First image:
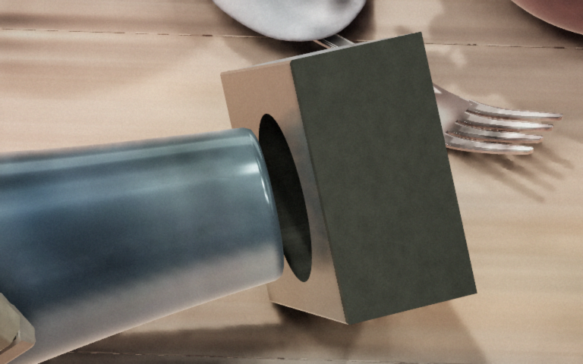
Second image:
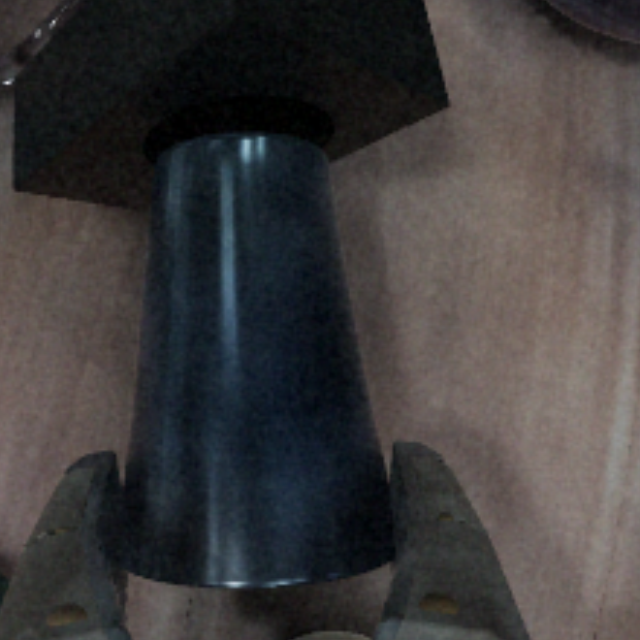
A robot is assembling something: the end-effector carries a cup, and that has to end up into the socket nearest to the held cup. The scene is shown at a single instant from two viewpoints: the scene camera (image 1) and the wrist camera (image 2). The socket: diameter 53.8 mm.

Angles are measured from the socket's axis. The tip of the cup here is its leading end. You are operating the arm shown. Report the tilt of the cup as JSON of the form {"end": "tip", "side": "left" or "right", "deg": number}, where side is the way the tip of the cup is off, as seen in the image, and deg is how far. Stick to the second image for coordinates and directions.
{"end": "tip", "side": "right", "deg": 5}
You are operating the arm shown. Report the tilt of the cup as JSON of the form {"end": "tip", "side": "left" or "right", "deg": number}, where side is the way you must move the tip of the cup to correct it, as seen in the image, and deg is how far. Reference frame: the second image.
{"end": "tip", "side": "left", "deg": 5}
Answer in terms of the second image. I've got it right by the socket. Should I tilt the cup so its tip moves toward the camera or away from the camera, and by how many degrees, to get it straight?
Tip away from the camera, 4°
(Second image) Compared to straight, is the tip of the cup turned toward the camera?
Yes
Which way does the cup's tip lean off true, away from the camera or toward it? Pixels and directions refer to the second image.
Toward
